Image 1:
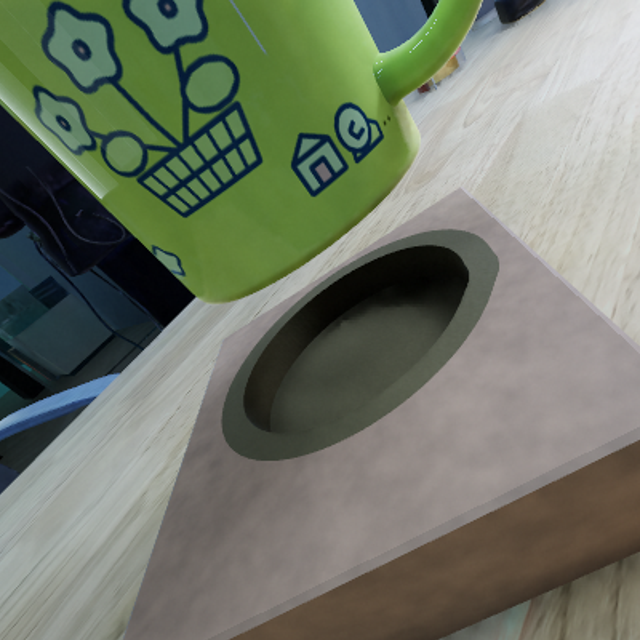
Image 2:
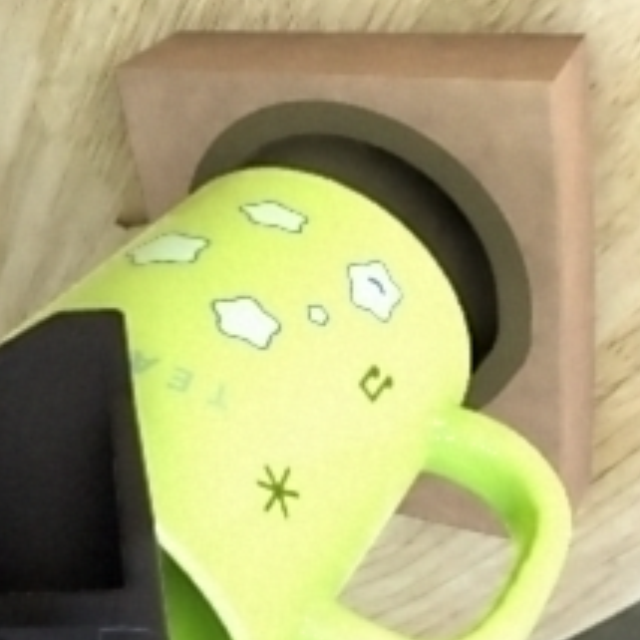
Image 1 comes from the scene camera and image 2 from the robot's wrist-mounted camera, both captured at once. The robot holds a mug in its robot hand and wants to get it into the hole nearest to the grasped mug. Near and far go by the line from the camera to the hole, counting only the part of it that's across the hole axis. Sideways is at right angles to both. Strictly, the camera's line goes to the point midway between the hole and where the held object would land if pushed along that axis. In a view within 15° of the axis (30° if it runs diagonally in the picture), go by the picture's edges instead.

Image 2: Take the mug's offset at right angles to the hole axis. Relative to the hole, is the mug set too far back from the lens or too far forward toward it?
Too far forward toward the lens, 14.1 mm.
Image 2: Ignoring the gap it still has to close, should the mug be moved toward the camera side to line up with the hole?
No
